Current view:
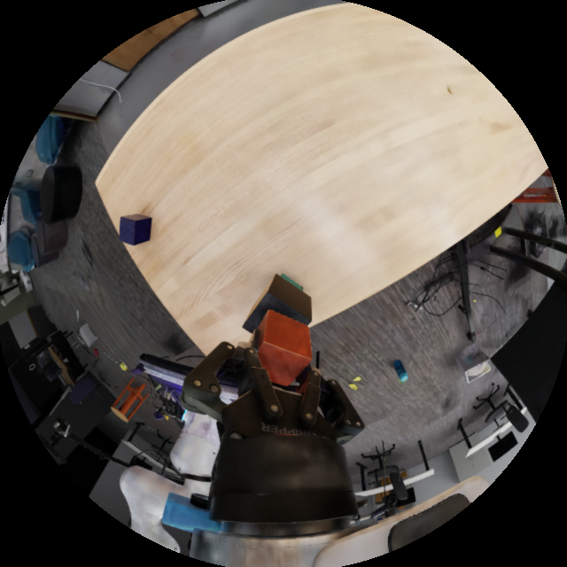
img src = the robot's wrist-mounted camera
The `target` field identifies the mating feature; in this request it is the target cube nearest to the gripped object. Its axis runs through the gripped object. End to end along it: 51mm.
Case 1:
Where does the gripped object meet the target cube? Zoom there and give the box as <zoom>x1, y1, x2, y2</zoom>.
<zoom>220, 280, 360, 420</zoom>
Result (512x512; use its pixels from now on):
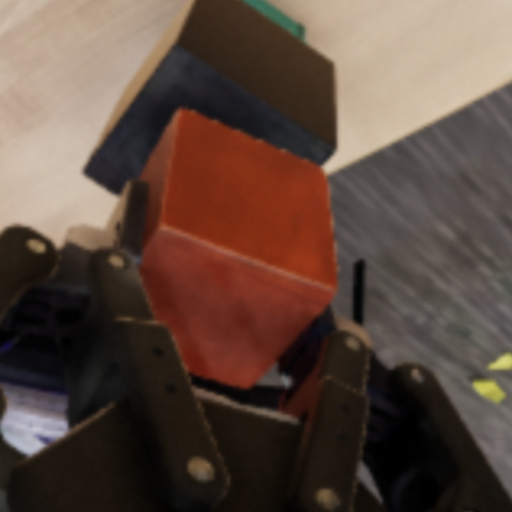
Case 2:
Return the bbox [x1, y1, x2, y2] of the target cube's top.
[78, 41, 339, 265]
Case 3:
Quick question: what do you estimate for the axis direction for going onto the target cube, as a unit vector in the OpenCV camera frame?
[0.11, -0.37, 0.92]
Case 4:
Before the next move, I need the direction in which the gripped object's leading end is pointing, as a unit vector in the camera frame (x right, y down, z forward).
[0.03, -0.43, 0.90]
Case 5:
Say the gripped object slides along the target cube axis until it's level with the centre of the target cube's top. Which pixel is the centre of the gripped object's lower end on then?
[228, 150]
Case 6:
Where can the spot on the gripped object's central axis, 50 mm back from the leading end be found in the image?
[210, 315]
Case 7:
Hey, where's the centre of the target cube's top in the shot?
[203, 164]
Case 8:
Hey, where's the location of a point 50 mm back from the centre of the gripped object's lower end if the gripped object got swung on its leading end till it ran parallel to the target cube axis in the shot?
[193, 305]
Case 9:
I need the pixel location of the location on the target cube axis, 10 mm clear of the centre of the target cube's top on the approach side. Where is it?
[199, 180]
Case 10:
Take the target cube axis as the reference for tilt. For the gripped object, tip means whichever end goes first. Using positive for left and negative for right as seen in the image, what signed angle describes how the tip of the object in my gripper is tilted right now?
6°
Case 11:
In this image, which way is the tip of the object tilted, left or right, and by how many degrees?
Left, 6 degrees
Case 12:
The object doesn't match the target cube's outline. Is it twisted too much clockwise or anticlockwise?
anticlockwise
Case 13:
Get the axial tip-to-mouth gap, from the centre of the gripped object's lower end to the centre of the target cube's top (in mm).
25.5 mm
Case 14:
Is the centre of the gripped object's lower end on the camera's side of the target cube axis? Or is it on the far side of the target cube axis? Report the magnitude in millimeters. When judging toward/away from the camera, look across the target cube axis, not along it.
camera's side, 7.8 mm
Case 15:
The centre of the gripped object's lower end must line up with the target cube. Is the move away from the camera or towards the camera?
away
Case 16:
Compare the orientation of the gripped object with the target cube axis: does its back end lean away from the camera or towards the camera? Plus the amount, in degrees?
away, 3°
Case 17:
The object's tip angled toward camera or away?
toward
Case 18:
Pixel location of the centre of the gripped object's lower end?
[218, 194]
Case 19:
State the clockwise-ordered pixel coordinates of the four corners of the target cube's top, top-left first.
[174, 41], [339, 150], [228, 265], [78, 173]
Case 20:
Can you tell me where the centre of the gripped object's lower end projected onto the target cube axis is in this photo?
[192, 207]
